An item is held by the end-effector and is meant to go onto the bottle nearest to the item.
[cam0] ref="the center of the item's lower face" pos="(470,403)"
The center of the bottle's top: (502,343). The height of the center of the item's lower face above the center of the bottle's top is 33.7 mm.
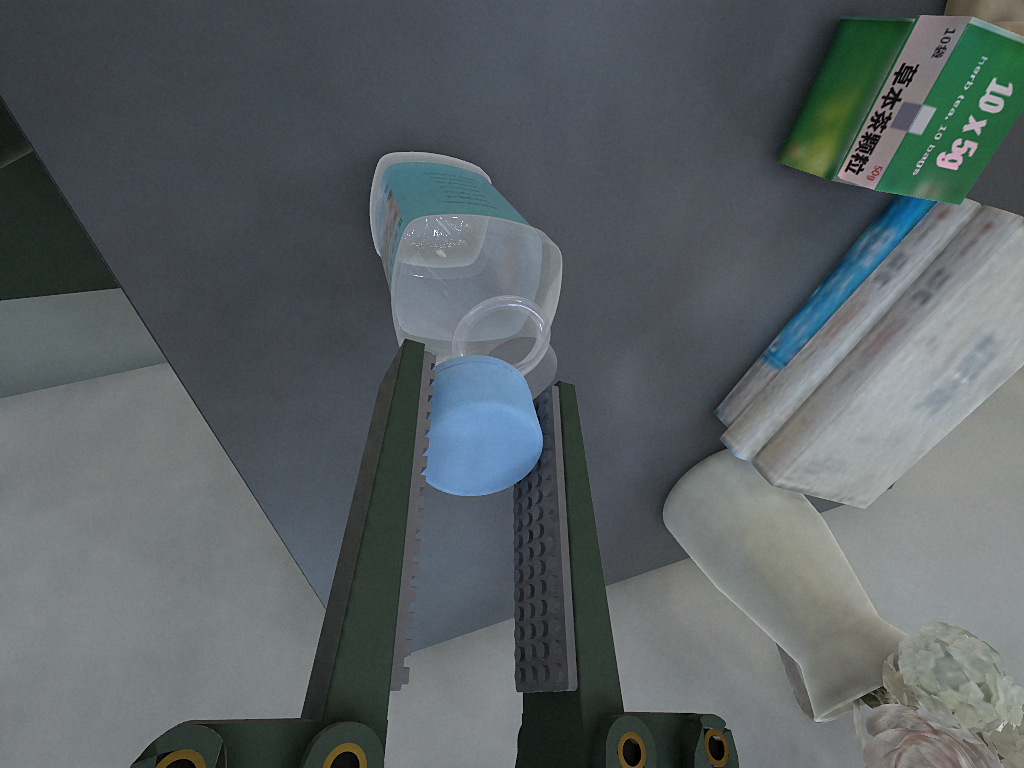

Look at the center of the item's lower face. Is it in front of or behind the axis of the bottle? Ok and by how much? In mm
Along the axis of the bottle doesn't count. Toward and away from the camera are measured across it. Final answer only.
In front, 11.0 mm
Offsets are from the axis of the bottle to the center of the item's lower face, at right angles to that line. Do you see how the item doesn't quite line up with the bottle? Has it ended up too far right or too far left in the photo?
It's ended up too far left.
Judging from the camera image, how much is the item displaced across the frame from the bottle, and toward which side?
15.8 mm toward the left
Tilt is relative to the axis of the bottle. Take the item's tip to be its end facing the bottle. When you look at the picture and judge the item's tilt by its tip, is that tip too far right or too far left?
The tip is too far right.
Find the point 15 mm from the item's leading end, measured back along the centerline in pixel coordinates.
(477,443)
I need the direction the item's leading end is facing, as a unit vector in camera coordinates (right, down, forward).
[-0.17, -0.61, 0.77]
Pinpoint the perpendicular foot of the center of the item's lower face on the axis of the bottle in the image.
(536,405)
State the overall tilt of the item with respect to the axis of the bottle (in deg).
7°
